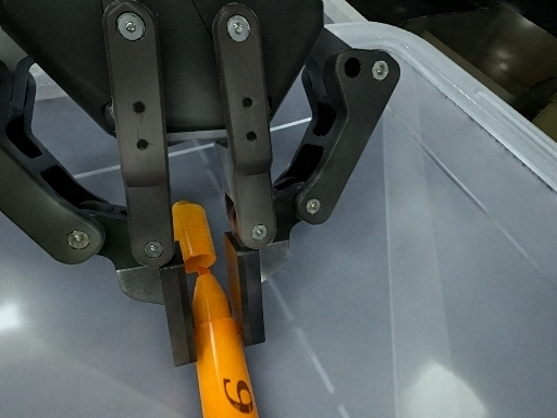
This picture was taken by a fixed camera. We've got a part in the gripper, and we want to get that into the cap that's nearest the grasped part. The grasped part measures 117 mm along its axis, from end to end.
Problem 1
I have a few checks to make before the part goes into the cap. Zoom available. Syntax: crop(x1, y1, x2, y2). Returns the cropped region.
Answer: crop(150, 230, 260, 340)
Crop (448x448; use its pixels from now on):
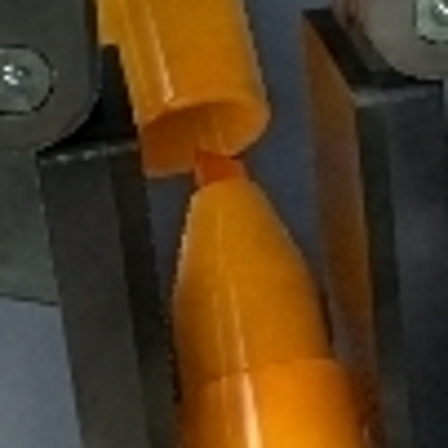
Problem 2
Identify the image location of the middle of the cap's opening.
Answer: [193, 136]
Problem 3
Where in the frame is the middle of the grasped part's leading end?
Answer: [211, 151]
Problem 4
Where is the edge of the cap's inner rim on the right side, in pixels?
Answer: [259, 116]
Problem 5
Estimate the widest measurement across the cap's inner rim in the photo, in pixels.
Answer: 139
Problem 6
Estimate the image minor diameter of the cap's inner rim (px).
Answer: 60
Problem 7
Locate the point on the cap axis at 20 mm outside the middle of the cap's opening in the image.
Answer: [244, 319]
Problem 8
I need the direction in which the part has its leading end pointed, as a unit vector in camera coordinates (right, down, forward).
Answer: [-0.29, -0.78, 0.55]
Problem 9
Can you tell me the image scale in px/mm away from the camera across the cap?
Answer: 4.4
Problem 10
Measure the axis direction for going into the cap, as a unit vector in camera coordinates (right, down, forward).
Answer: [-0.36, -0.79, 0.50]
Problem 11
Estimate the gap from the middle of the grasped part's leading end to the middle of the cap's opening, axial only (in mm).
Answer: 0.7
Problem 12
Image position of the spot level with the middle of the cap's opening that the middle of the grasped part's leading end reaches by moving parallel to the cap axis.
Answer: [209, 145]
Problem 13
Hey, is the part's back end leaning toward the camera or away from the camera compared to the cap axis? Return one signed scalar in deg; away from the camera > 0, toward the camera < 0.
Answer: -2
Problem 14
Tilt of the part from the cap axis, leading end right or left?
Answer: Right
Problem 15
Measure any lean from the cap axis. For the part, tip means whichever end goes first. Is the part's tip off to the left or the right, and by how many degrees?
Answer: The right, 5°
